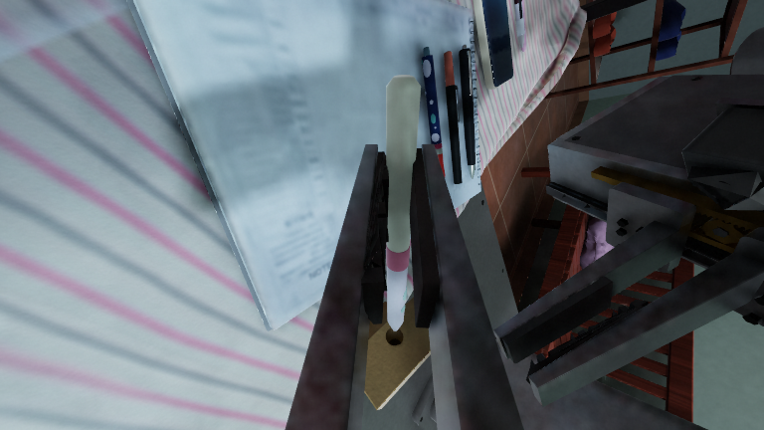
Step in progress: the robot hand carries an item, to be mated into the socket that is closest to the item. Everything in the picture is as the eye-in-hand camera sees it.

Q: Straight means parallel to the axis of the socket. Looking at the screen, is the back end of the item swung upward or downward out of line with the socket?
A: upward

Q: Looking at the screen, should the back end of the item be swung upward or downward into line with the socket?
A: downward

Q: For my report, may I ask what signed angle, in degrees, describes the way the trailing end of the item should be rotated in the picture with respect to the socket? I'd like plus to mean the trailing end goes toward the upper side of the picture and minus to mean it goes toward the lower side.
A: -11°

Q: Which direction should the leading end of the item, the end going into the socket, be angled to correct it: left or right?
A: right

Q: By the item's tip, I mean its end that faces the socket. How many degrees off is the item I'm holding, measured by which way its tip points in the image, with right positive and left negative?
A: -2°

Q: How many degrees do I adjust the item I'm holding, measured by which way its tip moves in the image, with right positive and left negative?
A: 2°
